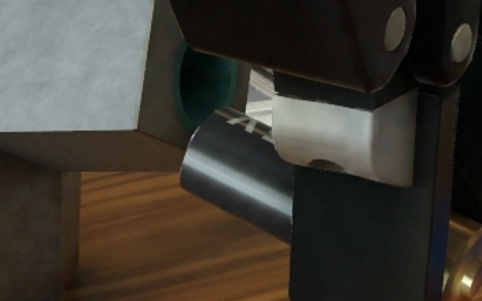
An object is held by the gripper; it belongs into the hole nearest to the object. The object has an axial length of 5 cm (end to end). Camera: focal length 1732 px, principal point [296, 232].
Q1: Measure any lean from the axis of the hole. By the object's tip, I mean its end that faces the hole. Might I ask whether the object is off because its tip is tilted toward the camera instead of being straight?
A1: Yes
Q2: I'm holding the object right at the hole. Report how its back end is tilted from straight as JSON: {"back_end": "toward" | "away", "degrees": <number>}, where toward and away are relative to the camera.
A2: {"back_end": "away", "degrees": 6}
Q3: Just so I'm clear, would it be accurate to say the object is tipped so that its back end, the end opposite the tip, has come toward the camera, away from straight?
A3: No
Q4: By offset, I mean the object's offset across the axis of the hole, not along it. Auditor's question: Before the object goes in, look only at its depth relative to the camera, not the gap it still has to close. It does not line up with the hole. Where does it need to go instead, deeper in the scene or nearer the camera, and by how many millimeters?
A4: Deeper in the scene, 8 mm
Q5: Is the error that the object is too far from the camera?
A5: No
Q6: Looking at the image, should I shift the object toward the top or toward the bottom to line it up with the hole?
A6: Shift it toward the top of the image.
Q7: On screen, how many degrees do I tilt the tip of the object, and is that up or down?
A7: 23°, down
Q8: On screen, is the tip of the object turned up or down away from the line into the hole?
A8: up
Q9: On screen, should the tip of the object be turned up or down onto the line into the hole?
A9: down
